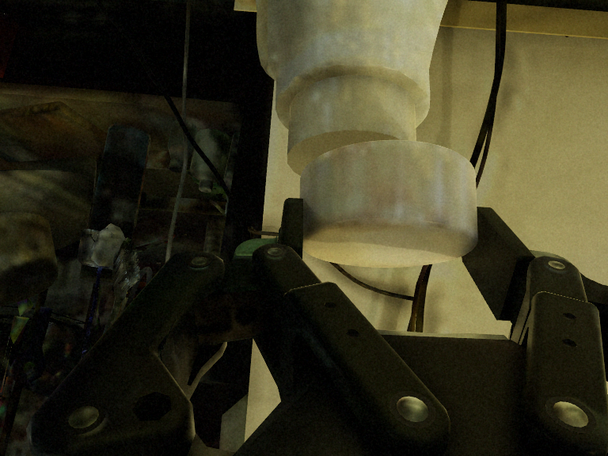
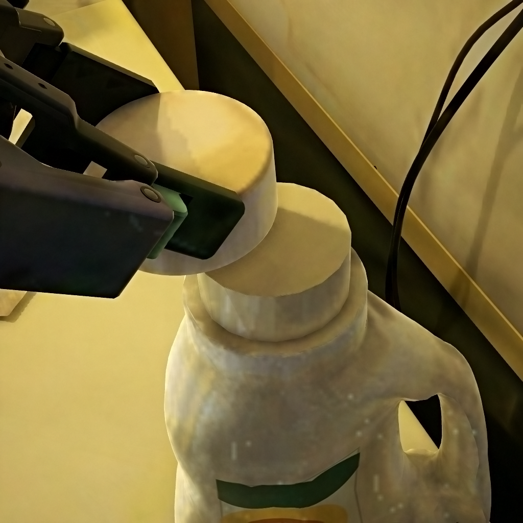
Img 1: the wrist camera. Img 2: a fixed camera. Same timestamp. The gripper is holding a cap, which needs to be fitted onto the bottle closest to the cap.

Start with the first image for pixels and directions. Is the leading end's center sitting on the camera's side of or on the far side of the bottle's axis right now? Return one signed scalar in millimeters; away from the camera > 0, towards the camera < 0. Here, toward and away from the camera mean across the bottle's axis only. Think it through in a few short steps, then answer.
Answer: The first image: leading end at [384, 178], bottle at [351, 162]
The second image: leading end at [184, 208], bottle at [271, 235]
Let g be the gap along the axis, d the offset away from the first image's camera, and s the offset to the right in the first image
s ≈ 13.2 mm
In the first image it looks 5.9 mm out along the axis: 0.9 g + 0.43 d - 0.02 s = 5.9
In the second image it looks -28.0 mm across the axis (right is positive): 0.83 d - 0.56 s = -28.0
Solving: g = 18.7 mm, d = -24.8 mm
Final answer: -24.8
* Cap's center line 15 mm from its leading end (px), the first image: [385, 217]
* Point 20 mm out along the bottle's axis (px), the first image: [350, 206]
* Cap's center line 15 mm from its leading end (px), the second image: [179, 175]
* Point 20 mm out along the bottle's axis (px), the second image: [268, 194]
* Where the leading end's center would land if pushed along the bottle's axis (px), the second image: [190, 247]
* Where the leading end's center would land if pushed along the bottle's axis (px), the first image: [384, 132]
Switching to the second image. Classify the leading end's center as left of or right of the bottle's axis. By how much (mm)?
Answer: 28.1 mm left
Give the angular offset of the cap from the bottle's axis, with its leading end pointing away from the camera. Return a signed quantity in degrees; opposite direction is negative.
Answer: 0
